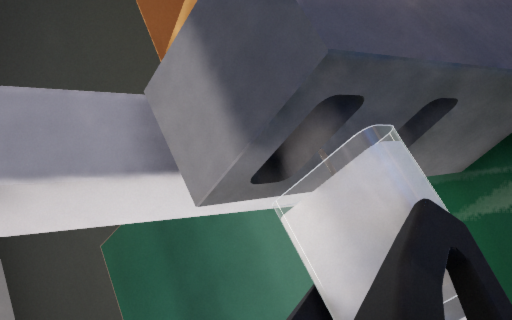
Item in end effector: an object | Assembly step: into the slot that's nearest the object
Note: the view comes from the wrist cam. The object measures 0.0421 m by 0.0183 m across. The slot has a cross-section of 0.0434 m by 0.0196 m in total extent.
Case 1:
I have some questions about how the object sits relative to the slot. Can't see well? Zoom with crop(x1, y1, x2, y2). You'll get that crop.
crop(180, 30, 470, 320)
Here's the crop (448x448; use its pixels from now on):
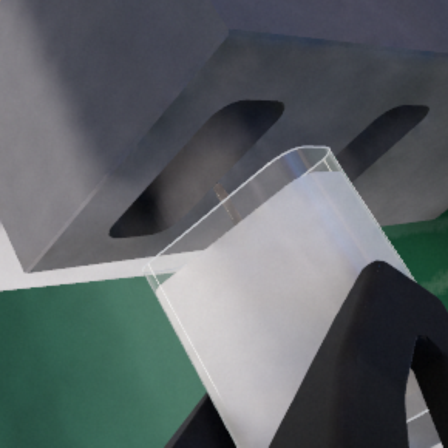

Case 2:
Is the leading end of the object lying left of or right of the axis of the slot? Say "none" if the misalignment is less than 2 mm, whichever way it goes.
right

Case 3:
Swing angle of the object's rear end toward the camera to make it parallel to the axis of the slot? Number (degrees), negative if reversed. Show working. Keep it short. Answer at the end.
If it were straight, the object would be seen about 68° from end-on
It's seen about 72° from end-on
Its rear end leans 72 - 68 = 4° away from the camera, so its leading end points toward the camera
=> 4

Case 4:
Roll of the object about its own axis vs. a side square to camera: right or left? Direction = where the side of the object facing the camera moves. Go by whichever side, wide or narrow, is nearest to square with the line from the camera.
left

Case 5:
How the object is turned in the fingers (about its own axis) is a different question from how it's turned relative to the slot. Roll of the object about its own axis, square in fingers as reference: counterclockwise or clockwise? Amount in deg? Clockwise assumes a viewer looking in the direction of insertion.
clockwise, 6°

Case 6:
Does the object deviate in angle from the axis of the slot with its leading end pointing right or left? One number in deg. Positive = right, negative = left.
0

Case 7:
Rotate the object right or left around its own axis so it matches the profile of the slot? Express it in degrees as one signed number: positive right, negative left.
-7

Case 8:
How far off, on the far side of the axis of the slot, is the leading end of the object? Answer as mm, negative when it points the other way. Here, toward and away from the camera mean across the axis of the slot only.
-1.3

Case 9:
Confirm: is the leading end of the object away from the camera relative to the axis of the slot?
no

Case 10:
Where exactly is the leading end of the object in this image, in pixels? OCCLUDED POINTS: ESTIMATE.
(216, 185)

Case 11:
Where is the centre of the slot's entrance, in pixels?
(193, 173)

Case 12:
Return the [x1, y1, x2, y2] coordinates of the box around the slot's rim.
[109, 100, 284, 238]

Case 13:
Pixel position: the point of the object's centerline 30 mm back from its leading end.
(298, 323)

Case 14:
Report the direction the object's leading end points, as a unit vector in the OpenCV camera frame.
[-0.45, -0.83, 0.34]

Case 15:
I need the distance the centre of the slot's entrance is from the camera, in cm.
17.2 cm

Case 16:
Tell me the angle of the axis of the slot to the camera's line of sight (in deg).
67°

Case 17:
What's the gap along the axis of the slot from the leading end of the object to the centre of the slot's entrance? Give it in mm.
5.0 mm

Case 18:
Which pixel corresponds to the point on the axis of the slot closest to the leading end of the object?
(205, 194)

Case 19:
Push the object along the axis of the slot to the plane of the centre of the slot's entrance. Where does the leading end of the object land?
(204, 164)
